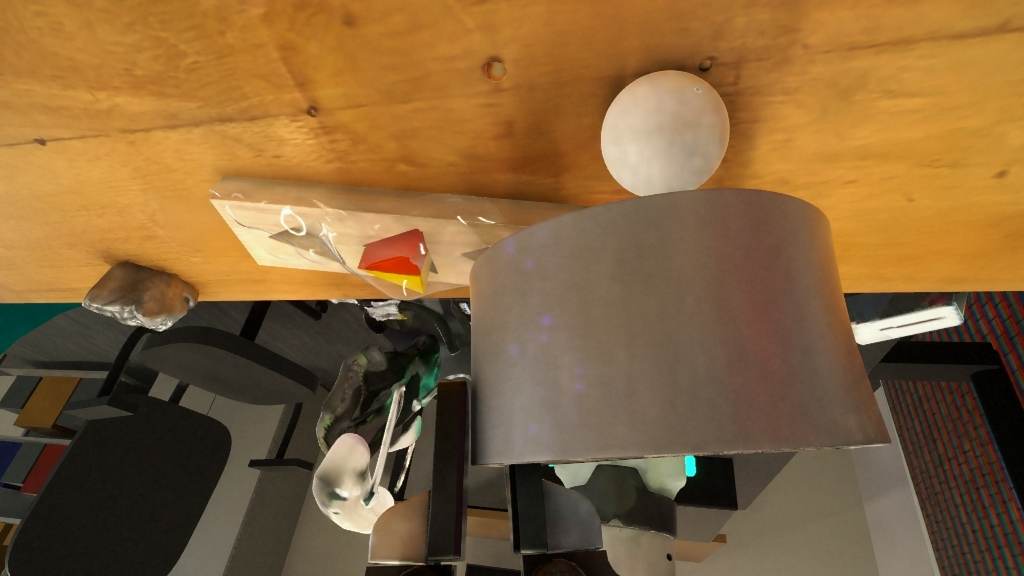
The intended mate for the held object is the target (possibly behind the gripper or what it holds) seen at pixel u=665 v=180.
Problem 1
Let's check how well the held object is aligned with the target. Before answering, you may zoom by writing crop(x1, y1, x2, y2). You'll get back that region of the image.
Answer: crop(330, 20, 880, 570)
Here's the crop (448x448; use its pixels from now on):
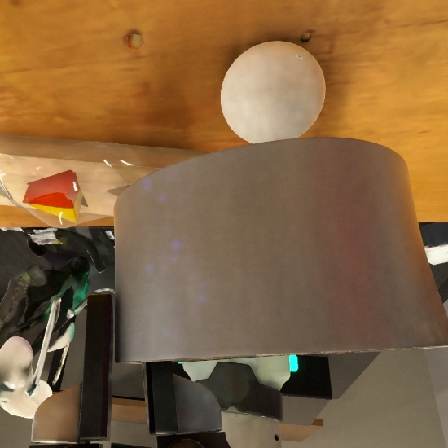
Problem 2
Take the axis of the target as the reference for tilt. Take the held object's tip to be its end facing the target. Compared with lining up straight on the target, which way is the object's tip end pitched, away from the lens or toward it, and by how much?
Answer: Toward the lens, 15°
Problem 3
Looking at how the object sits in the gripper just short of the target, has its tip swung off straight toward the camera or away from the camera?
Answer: Its tip has swung 15° toward the camera.
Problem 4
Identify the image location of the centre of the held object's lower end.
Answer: [250, 206]
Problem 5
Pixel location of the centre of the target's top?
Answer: [273, 130]
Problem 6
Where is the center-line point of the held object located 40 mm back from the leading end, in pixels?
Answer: [268, 328]
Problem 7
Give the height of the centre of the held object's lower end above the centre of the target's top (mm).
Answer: 33.7 mm
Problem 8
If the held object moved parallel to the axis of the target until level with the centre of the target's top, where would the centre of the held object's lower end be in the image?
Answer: [249, 132]
